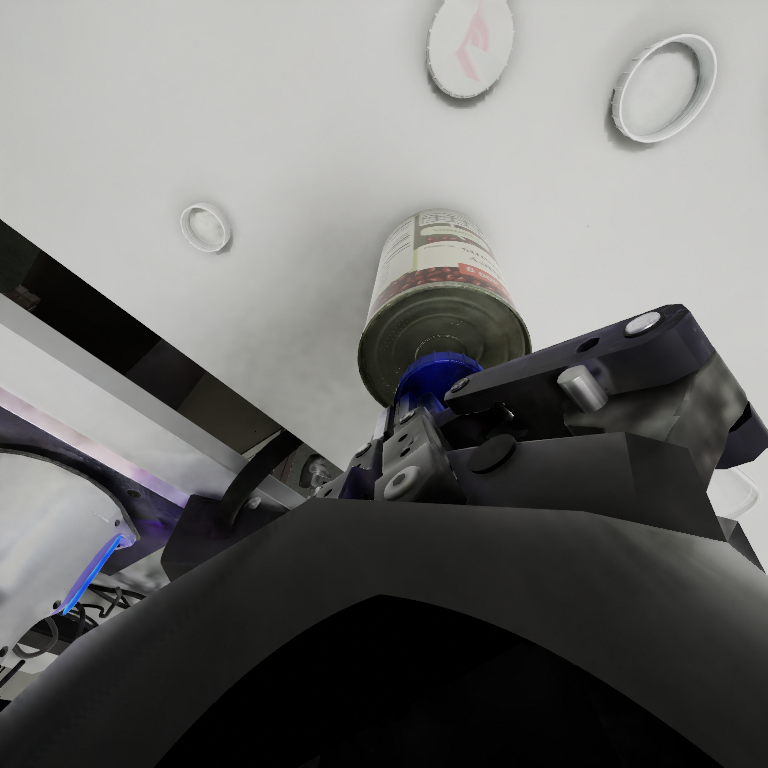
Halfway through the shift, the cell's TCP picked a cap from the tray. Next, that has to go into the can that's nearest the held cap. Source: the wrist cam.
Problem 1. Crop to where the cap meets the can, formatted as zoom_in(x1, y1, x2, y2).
zoom_in(320, 200, 620, 500)
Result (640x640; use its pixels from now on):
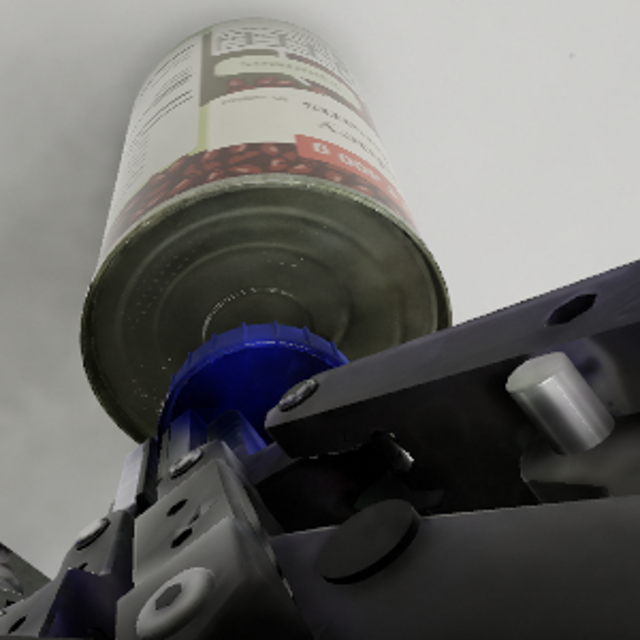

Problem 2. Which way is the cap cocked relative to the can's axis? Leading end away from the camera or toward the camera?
Away

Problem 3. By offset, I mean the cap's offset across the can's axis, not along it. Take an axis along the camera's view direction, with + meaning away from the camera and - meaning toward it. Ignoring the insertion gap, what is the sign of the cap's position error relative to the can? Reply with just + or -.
+

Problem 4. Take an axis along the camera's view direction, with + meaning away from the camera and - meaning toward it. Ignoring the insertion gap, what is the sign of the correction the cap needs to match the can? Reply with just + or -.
-

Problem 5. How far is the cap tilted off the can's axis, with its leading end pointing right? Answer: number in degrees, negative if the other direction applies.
0

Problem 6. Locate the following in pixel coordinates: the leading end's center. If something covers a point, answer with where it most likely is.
[264, 415]

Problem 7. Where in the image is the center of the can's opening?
[261, 351]

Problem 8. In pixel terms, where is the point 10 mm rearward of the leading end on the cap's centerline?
[266, 439]

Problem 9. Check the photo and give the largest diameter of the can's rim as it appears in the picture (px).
363

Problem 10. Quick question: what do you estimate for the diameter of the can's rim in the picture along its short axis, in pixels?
291

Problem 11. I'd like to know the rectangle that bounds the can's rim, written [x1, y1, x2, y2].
[84, 185, 448, 477]

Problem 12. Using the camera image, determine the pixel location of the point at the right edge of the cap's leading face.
[368, 408]

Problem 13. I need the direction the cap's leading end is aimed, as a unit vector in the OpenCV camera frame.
[0.11, -0.42, 0.90]

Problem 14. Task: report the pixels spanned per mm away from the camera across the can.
3.9

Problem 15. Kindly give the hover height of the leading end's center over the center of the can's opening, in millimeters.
15

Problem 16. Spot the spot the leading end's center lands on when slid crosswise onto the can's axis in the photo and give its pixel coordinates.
[264, 399]

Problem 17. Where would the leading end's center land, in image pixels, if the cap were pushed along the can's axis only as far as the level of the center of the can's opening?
[261, 367]

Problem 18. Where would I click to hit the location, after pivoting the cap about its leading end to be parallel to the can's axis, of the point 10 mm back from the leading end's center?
[267, 450]
